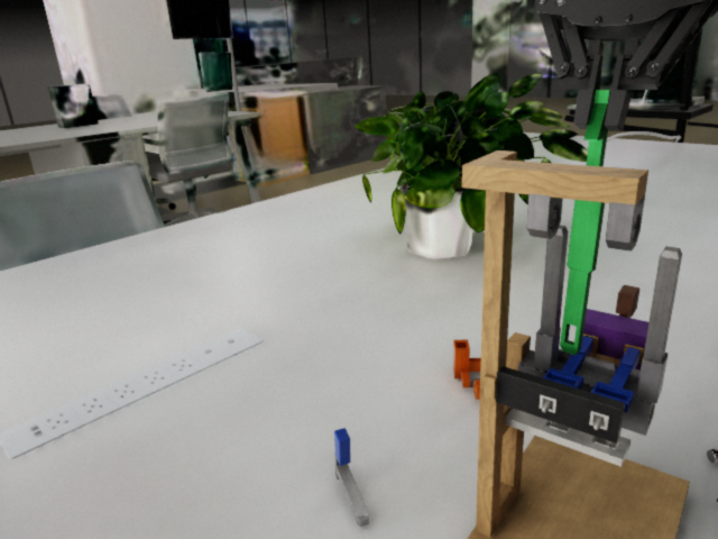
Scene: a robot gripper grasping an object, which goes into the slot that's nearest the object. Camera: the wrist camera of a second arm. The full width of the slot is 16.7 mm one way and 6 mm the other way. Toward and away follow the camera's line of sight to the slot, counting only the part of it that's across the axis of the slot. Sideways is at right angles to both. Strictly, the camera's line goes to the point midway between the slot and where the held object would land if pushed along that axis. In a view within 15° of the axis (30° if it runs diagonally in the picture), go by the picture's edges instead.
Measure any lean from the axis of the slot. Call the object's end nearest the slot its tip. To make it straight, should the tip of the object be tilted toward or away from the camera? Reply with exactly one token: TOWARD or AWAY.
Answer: AWAY

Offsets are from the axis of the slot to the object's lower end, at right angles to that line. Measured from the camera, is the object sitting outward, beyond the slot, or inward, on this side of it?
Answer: Outward

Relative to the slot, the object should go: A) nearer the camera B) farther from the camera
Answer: A

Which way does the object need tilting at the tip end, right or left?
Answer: Right

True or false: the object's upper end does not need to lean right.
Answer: true

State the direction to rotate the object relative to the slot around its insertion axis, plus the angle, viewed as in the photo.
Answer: counterclockwise, 9.9°

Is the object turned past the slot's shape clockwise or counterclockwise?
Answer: clockwise

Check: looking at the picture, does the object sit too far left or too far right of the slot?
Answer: Too far right
